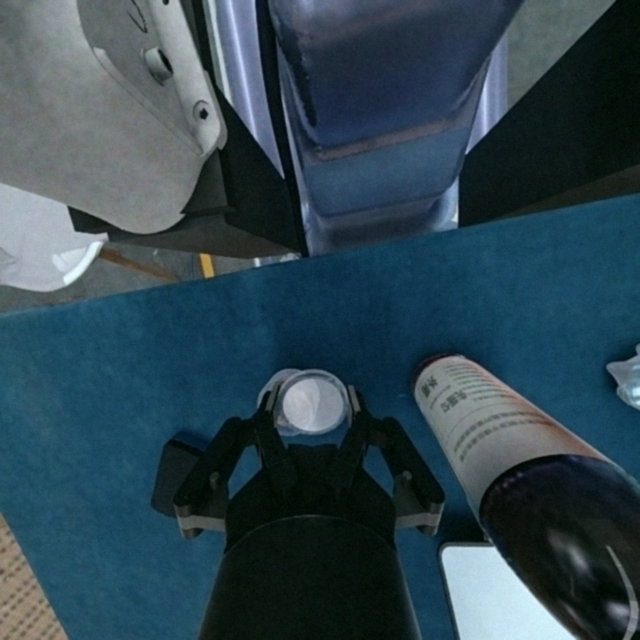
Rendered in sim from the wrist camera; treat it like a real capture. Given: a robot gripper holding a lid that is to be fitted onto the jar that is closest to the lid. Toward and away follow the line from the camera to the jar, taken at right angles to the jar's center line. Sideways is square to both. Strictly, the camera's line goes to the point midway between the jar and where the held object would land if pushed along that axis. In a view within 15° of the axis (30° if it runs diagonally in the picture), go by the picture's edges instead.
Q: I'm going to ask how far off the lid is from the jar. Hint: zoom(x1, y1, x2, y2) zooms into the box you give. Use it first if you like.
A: zoom(200, 270, 430, 500)
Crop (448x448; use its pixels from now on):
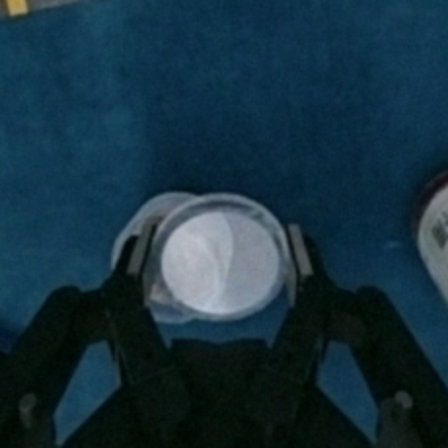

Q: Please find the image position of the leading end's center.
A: [220, 254]

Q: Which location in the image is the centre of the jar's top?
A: [164, 276]

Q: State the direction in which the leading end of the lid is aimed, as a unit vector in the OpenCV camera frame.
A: [-0.02, -0.25, 0.97]

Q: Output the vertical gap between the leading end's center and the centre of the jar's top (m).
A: 0.0097

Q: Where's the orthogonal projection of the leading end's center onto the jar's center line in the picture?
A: [158, 288]

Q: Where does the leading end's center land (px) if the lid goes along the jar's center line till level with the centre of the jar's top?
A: [223, 243]

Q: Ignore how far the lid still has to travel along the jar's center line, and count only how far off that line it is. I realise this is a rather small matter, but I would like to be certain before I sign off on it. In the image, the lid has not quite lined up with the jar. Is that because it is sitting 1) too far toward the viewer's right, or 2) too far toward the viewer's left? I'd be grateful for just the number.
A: 1

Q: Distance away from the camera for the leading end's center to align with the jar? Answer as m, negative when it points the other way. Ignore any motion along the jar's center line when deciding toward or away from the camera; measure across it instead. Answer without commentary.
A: 0.0298

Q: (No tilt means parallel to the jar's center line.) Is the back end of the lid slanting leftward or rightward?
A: It slants rightward.
